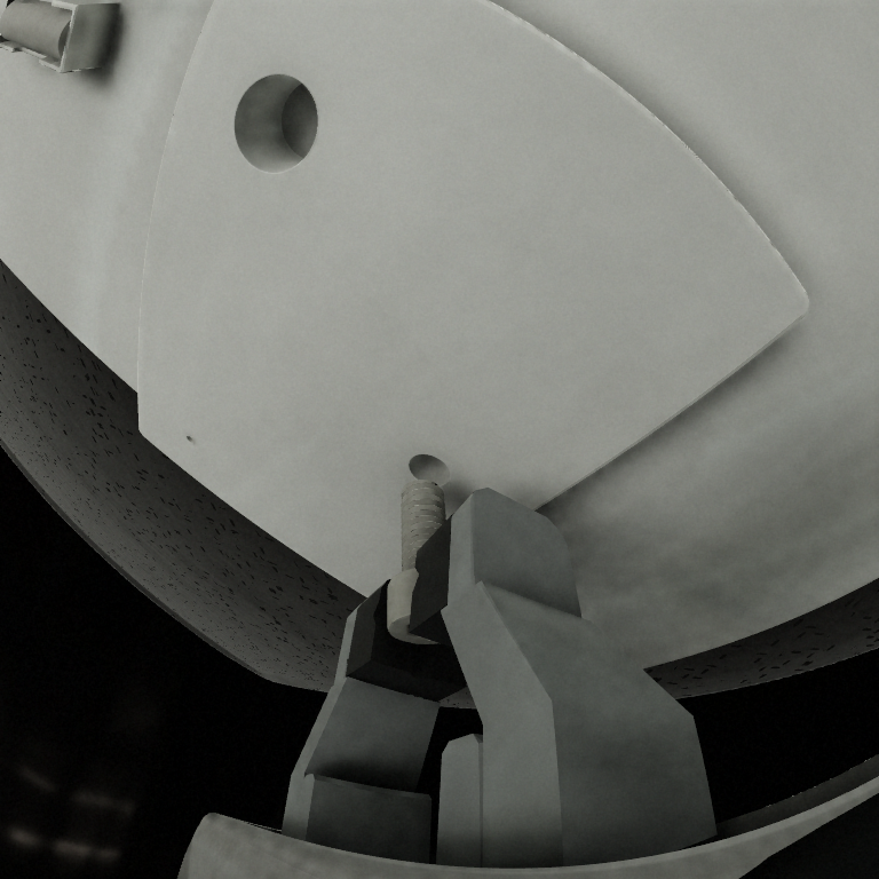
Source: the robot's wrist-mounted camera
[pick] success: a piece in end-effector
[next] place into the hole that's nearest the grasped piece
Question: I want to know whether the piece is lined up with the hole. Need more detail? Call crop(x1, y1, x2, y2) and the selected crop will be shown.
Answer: crop(340, 430, 480, 570)
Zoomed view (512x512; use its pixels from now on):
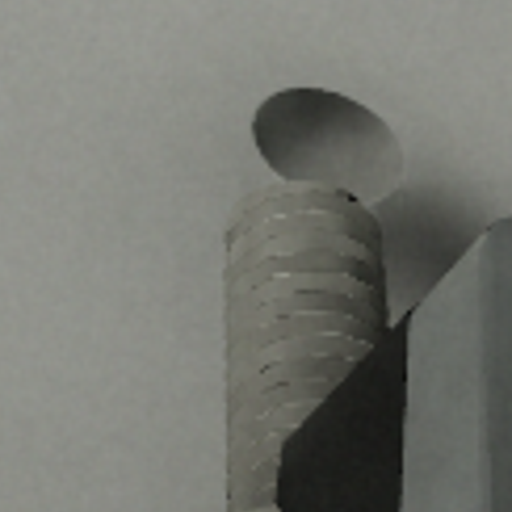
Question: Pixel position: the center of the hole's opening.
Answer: (327, 149)
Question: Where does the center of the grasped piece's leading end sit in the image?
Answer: (302, 232)
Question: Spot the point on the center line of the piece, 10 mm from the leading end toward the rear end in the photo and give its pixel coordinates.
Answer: (310, 385)
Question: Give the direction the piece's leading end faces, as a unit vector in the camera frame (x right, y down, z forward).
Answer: [-0.06, -0.66, 0.75]
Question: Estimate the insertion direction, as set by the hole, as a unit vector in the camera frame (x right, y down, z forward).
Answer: [0.31, -0.63, 0.71]
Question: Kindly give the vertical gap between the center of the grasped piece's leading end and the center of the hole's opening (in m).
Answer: 0.009 m
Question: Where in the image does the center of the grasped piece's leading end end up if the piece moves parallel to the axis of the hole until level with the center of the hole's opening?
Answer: (355, 118)
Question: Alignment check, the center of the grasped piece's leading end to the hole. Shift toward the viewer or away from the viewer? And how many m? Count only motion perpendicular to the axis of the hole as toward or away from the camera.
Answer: away, 0.003 m
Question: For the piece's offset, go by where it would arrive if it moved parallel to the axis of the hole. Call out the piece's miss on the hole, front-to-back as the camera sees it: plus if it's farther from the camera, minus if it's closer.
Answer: -3 mm
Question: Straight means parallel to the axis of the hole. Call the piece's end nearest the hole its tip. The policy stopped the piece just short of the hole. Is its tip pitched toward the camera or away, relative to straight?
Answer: Its tip is pitched away from the camera.
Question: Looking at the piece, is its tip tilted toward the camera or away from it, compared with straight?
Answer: away
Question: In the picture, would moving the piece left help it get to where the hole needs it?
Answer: Yes
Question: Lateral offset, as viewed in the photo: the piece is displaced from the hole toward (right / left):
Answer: Right
